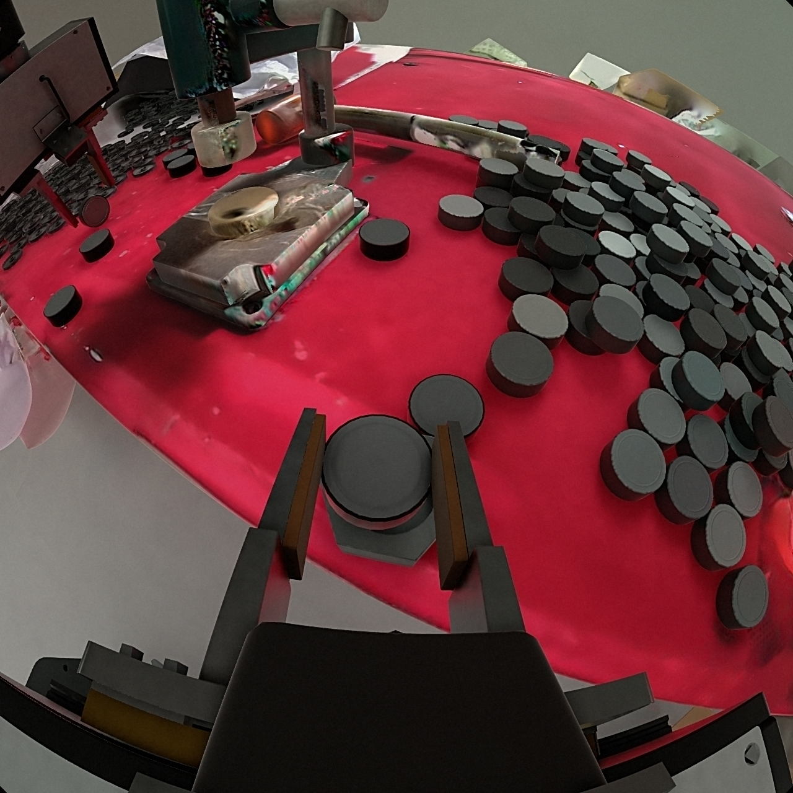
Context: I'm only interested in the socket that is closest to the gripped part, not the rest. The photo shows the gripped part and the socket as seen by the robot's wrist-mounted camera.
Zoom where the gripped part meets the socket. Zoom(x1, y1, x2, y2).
zoom(320, 390, 540, 610)
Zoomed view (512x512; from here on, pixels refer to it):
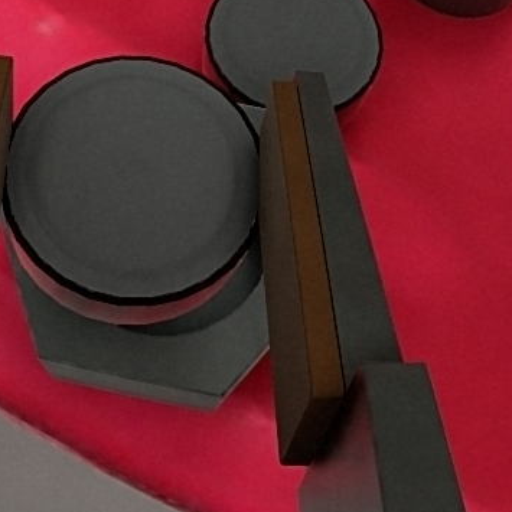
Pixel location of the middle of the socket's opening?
[162, 228]
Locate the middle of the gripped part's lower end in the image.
[129, 207]
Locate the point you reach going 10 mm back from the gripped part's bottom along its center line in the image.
[133, 183]
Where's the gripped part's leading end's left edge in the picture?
[8, 205]
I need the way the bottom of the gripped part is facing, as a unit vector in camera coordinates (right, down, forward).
[-0.10, 0.52, 0.85]
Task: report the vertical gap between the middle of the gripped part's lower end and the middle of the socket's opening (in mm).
19 mm
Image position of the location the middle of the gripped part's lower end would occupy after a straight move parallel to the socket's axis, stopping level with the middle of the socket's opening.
[132, 245]
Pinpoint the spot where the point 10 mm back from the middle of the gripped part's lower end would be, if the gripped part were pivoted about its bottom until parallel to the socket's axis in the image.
[127, 183]
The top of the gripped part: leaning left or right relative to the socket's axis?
right
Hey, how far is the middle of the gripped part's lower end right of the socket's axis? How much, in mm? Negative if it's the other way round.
-5
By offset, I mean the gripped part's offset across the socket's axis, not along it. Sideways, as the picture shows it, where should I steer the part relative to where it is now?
Further right
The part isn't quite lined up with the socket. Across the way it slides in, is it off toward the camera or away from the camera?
toward
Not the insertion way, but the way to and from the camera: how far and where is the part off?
3 mm too close to the camera
